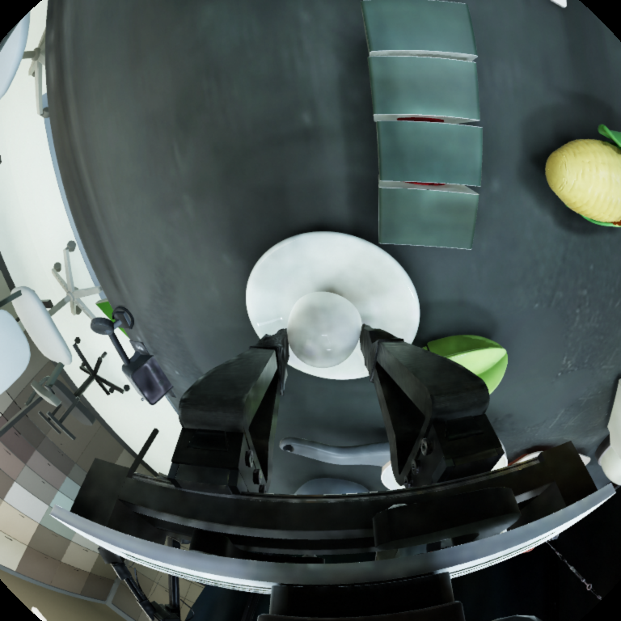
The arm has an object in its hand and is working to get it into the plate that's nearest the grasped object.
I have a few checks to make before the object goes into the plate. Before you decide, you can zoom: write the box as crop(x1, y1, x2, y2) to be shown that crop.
crop(230, 150, 520, 440)
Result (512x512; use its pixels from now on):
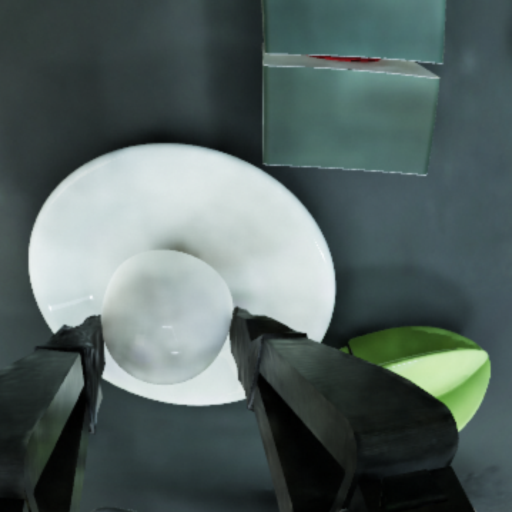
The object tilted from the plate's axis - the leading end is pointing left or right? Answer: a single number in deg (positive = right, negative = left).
0
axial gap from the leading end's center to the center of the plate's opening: 8 mm
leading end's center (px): [169, 303]
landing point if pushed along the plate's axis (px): [174, 288]
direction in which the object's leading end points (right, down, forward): [0.22, -0.56, 0.80]
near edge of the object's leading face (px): [184, 251]
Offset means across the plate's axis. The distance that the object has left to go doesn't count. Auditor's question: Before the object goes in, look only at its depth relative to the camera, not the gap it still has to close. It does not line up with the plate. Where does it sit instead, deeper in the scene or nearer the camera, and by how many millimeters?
Nearer the camera, 3 mm
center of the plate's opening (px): [173, 297]
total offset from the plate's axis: 4 mm
